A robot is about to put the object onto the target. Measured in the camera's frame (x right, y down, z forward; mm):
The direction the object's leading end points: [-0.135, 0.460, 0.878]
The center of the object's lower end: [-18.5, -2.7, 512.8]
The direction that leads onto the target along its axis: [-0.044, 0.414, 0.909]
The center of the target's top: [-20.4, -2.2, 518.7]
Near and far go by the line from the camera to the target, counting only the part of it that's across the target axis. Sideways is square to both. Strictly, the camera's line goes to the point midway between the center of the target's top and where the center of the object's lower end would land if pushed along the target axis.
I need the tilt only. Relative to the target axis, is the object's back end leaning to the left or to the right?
right
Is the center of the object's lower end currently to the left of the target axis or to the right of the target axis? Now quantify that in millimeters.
1.7 mm right
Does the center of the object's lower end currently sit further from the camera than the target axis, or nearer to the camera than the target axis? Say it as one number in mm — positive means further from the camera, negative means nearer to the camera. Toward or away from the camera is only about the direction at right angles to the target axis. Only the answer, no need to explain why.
-2.0
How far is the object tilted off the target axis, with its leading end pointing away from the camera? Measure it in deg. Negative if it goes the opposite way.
-3
